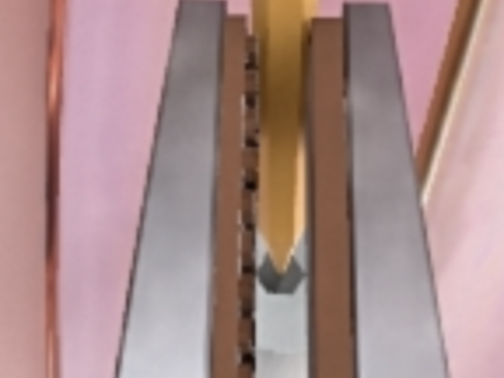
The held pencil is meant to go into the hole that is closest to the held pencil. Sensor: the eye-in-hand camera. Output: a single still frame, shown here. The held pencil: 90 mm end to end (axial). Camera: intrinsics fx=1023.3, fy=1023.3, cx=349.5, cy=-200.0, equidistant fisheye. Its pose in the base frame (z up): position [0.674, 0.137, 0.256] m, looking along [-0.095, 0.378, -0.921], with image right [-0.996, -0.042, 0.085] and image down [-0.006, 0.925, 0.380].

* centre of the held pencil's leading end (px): (280, 271)
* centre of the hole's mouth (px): (279, 273)
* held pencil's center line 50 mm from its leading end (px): (283, 49)
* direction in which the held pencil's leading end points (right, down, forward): [-0.06, 0.80, 0.60]
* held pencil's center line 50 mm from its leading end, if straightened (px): (362, 57)
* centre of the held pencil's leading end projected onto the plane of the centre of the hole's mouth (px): (279, 273)

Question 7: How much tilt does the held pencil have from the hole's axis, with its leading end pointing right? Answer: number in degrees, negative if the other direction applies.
9

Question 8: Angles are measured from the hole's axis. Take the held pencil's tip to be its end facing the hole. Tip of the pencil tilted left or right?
Right

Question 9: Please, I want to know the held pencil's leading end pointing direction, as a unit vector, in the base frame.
[0.00, 0.97, -0.26]

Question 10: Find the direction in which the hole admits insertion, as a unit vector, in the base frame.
[0.15, 0.95, -0.27]
